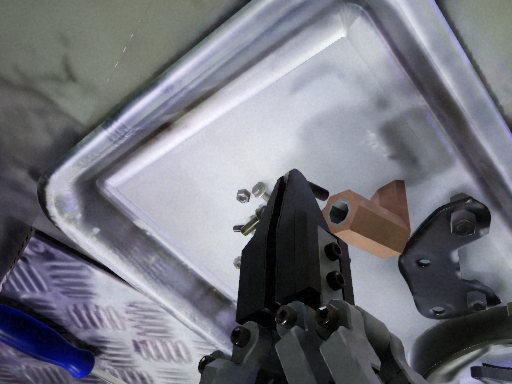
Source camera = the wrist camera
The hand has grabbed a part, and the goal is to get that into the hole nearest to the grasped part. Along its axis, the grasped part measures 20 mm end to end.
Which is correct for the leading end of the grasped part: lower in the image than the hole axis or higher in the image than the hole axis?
higher

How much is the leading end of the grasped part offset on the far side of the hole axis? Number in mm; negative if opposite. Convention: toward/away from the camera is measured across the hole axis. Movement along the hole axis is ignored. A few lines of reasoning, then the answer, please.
Leading end at (325, 195), hole at (338, 212)
Gap along the axis ≈ 7.1 mm
Pushed straight in, it lands at (337, 201)
Its miss has a component of 5.9 px away from the camera
Scale that way ≈ 1.77 px/mm
Offset = 5.9 / 1.77 = 3.3 mm
Answer: 3.3

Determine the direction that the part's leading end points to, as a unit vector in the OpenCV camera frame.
[0.80, 0.35, 0.50]
